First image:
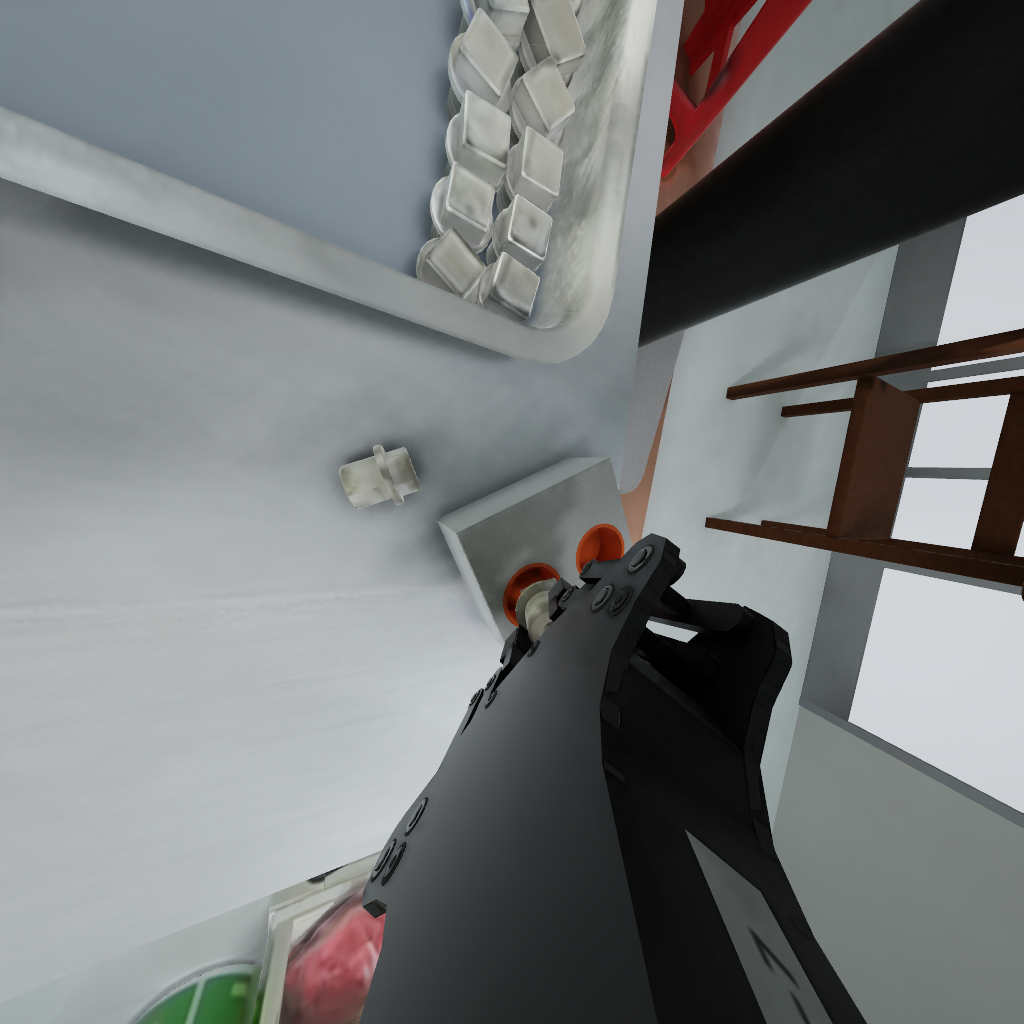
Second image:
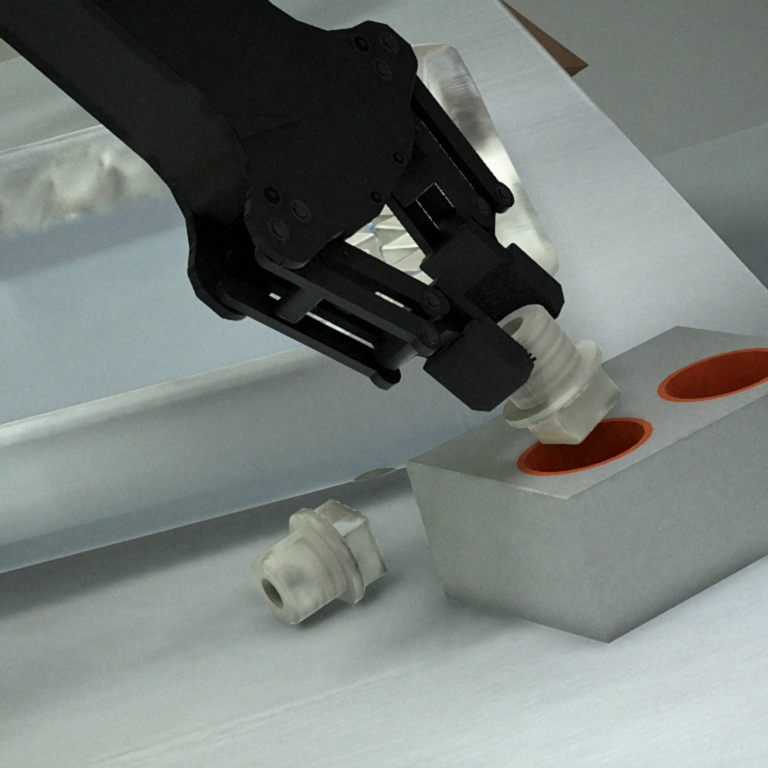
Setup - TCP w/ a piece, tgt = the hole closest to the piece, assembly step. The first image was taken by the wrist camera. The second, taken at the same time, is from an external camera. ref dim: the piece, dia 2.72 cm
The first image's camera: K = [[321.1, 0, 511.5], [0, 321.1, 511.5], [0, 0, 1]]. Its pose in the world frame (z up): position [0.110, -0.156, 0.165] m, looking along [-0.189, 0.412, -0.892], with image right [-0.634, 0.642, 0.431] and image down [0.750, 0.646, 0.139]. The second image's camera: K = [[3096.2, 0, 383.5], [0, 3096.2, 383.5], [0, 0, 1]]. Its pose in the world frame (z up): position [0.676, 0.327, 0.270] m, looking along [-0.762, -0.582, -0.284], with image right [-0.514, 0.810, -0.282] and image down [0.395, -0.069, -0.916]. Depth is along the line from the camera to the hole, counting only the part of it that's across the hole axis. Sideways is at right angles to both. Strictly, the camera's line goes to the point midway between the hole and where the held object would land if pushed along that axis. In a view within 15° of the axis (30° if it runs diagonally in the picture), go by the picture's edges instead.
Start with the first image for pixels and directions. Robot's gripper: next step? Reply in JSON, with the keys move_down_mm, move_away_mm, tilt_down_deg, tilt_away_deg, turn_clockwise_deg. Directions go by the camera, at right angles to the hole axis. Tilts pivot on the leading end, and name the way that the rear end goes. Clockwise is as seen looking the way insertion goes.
{"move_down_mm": 1.3, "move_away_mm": -0.8, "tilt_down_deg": -15, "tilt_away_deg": 17, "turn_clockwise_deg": 0}
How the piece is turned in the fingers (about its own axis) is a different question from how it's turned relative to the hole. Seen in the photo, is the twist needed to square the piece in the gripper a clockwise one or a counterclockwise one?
It's a counterclockwise twist.
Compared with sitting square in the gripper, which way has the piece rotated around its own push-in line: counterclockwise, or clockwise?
It has rotated clockwise, by 30 degrees.
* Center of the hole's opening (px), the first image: (534, 595)
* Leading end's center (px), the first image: (543, 599)
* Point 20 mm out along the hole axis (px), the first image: (557, 613)
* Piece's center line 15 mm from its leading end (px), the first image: (548, 614)
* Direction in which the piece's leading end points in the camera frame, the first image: [-0.05, -0.16, 0.99]
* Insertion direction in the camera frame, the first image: [-0.43, -0.14, 0.89]
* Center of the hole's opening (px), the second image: (584, 446)
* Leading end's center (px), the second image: (583, 420)
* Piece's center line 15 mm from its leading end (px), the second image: (544, 373)
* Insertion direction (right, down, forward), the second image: [0.28, 0.92, 0.28]
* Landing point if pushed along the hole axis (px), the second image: (590, 443)
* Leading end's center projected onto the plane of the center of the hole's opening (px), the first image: (536, 594)
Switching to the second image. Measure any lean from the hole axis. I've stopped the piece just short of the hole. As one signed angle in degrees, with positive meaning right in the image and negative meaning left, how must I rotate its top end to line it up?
22°
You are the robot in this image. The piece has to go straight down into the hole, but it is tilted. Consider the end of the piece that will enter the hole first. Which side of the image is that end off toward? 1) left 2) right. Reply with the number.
2
